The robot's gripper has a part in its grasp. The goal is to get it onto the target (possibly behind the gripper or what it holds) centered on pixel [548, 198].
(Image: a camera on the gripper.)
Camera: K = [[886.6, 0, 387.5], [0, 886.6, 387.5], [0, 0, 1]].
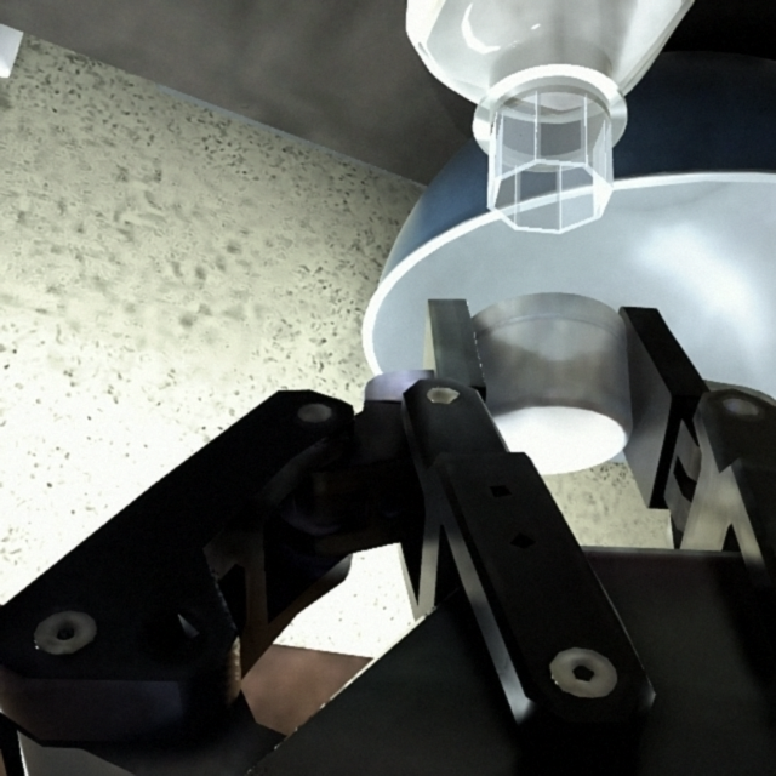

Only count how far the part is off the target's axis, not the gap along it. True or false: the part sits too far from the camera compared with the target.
False

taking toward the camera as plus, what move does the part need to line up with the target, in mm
-4 mm

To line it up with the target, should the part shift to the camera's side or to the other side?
the other side

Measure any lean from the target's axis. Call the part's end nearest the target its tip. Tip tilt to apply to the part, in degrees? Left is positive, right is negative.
-4°

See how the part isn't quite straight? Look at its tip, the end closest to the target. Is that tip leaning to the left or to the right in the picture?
Left

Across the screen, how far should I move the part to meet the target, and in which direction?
1 mm to the right

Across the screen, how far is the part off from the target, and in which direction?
1 mm to the left

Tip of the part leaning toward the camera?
No

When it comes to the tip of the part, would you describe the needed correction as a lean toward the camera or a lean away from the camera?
Toward
